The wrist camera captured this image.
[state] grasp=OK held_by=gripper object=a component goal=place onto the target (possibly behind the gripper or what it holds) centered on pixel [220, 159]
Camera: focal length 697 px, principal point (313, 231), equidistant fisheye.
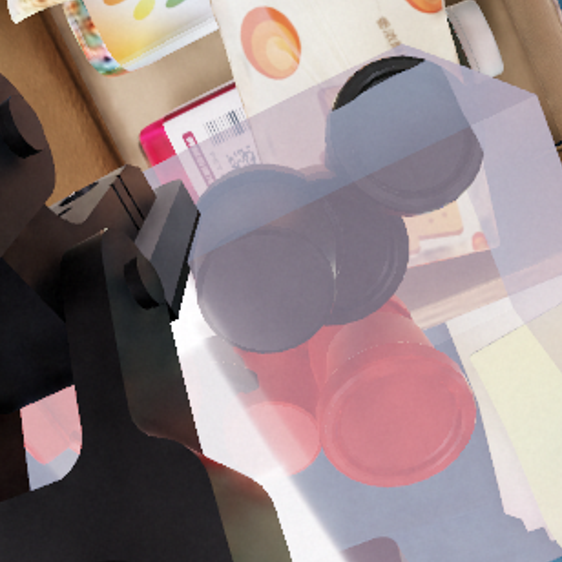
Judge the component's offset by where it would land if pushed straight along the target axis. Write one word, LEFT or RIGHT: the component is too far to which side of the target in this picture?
RIGHT
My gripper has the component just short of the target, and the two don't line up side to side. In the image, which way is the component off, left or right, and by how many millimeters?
Right, 52.9 mm
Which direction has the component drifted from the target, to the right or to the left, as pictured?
It has drifted to the right.
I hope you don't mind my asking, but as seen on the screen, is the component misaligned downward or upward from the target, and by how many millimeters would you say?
Upward, 11.6 mm
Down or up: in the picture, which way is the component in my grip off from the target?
up
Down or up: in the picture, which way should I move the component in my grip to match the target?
down
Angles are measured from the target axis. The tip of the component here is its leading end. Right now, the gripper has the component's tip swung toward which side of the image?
Left
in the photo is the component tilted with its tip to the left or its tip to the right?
left
